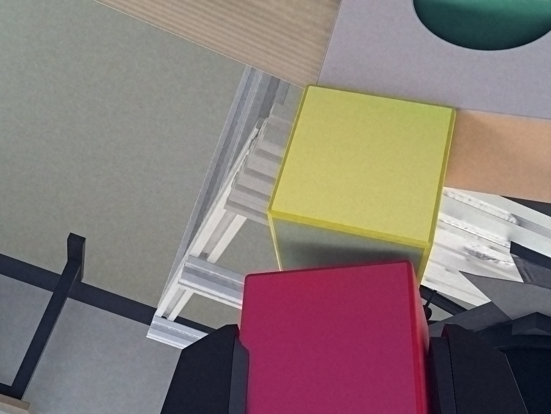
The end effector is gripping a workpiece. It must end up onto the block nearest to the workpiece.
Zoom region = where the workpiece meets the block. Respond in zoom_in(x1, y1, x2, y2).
zoom_in(211, 74, 551, 414)
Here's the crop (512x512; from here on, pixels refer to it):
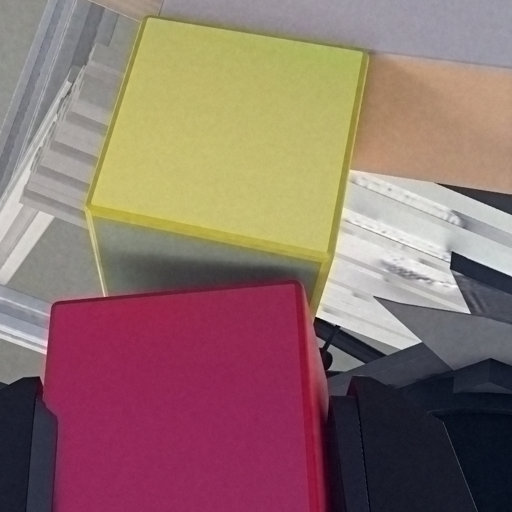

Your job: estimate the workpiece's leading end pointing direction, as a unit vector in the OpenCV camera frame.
[0.06, -0.83, 0.55]

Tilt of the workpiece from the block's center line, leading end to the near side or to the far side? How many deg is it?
7° to the far side

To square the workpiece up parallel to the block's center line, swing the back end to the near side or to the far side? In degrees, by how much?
7° to the far side

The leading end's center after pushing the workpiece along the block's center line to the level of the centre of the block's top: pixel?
[205, 300]

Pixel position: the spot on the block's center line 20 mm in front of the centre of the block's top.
[166, 438]

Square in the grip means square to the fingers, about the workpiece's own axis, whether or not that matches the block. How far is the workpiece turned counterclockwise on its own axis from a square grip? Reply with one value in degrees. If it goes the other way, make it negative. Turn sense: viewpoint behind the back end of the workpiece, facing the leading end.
+12

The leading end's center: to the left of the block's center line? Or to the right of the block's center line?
right

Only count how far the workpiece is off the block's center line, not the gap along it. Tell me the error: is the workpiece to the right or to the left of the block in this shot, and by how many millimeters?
To the right, 0.7 millimeters

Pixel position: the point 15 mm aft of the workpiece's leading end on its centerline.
[196, 453]

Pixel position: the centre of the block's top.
[203, 285]

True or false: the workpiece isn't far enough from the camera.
False

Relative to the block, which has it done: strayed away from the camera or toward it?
away

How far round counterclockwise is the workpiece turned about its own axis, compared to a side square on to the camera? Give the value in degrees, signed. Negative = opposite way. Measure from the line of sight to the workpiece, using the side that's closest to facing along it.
+12

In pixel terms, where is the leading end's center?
[195, 339]

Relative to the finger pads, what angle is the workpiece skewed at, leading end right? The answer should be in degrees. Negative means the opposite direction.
0

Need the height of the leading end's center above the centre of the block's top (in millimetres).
5.5

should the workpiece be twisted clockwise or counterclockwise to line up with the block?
clockwise

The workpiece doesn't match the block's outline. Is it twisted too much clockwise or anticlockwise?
anticlockwise

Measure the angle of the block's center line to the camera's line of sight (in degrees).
68

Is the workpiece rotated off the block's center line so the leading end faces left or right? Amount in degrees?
12° left

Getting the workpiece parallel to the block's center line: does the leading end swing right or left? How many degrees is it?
12° right

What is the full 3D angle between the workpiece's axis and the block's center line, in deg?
14
